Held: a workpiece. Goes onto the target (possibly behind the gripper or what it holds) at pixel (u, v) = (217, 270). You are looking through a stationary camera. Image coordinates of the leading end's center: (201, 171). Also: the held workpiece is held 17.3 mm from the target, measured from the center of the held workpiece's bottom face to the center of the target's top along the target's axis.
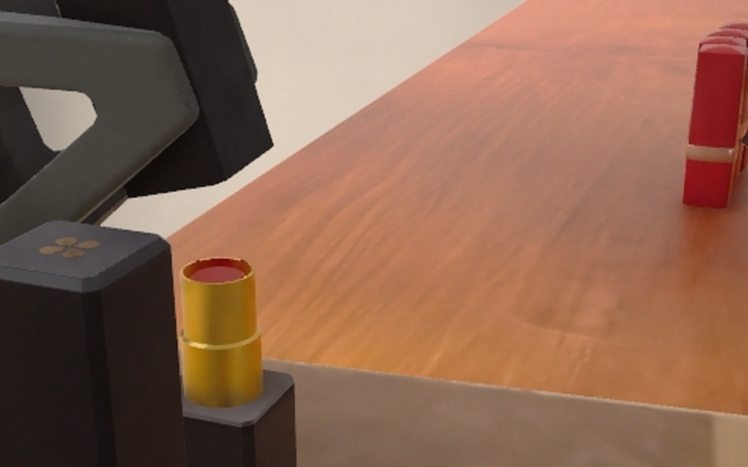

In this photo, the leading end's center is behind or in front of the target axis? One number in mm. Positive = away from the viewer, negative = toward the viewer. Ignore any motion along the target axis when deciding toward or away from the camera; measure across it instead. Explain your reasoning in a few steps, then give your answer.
Leading end at (201, 171), target at (217, 270)
Gap along the axis ≈ 17.3 mm
Pushed straight on, it lands at (206, 264)
Its miss has a component of 6.5 px away from the viewer
Scale that way ≈ 2.01 px/mm
Offset = 6.5 / 2.01 = 3.2 mm
Answer: 3.2
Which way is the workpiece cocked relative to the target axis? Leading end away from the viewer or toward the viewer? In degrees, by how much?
Toward, 4°
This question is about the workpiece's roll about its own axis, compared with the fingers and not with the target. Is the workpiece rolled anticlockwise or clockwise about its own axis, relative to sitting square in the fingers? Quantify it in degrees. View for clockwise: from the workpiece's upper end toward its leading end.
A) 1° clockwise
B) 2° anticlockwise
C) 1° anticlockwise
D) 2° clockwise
D
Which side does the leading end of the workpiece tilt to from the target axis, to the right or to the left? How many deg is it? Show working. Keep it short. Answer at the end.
Leading end at (201, 171)
20 mm back along its center line: (162, 58)
If it were straight, that would be at (194, 54)
The difference has a component of 31.8 px to the left
At about 6.08 px/mm, that's 31.8 / 6.08 = 5.2 mm
Its upper end leans asin(5.2 / 20) = 15° that way, so its leading end points to the right
Answer: Right, 15°
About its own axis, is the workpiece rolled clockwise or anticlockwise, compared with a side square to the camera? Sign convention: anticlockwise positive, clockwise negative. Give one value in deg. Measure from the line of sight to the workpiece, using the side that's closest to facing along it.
-36
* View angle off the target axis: 69°
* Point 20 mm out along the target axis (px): (211, 160)
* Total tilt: 16°
